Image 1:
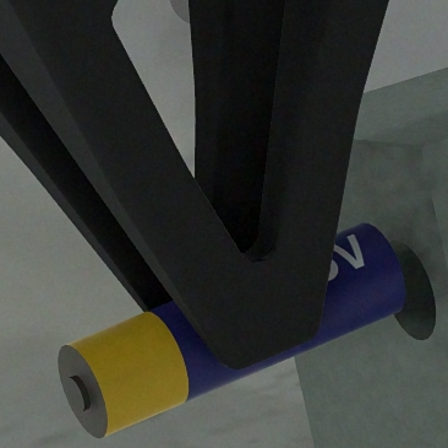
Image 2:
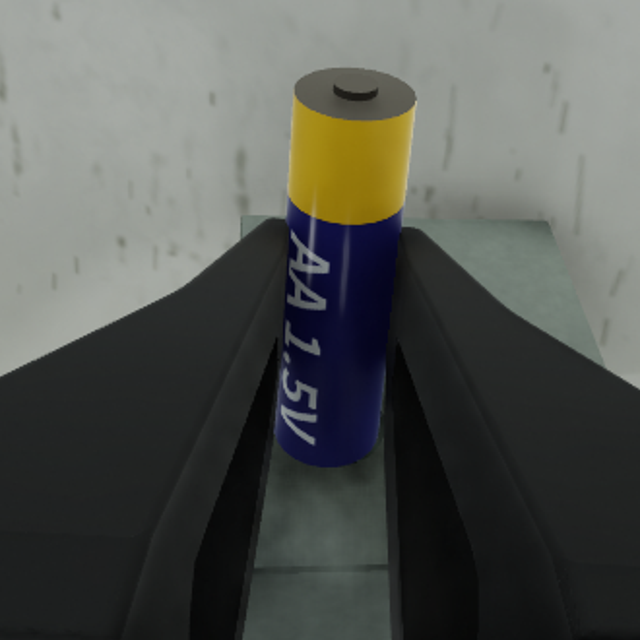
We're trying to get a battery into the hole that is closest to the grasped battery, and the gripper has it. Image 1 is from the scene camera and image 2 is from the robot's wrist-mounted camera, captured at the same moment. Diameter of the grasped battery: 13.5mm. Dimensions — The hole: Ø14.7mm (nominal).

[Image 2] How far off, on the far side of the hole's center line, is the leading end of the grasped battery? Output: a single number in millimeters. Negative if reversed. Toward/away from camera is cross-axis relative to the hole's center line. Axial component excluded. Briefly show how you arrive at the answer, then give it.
Image 2: leading end at [326, 428], hole at [331, 422]
Image 1: leading end at [380, 267], hole at [408, 290]
Let g be the gap along the axis, d the offset away from image 2's camera, and s the offset to the right in image 2
s ≈ -0.6 mm
In image 2 it looks -0.8 mm out along the axis: 0.68 g + 0.74 d = -0.8
In image 1 it looks -4.3 mm across the axis (down is positive): 0.94 d - 0.35 s = -4.3
Solving: g = 4.0 mm, d = -4.8 mm
Final answer: -4.8
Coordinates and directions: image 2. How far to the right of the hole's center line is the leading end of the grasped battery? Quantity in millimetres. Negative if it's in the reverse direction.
-0.6
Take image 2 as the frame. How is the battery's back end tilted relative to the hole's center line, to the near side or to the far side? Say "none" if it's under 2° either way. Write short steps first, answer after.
If it were straight, the battery would be seen about 42° from end-on
It's seen about 46° from end-on
Its back end leans 46 - 42 = 4° to the far side, so its leading end points to the near side
Final answer: far side
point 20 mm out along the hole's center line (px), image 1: [286, 331]
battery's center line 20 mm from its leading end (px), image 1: [260, 317]
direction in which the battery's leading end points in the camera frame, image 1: [0.84, -0.33, 0.42]
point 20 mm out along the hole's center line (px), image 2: [342, 309]
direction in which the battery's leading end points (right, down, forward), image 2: [-0.09, 0.91, 0.40]
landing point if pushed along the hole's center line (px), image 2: [324, 450]
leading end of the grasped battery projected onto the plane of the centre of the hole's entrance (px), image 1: [405, 259]
